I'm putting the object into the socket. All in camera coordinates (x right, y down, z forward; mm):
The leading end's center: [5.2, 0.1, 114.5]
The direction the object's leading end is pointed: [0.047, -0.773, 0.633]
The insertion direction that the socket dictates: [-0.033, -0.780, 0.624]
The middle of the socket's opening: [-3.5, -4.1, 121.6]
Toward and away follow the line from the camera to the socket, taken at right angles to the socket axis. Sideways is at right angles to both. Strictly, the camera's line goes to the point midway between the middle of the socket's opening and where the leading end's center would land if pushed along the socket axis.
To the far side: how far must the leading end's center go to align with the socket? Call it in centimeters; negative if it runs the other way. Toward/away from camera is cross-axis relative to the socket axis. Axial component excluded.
0.26
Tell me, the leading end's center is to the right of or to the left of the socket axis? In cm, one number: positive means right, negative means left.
0.85
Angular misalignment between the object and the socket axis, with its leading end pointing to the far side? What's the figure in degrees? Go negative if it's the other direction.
1
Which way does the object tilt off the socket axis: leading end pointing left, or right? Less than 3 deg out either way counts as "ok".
Right
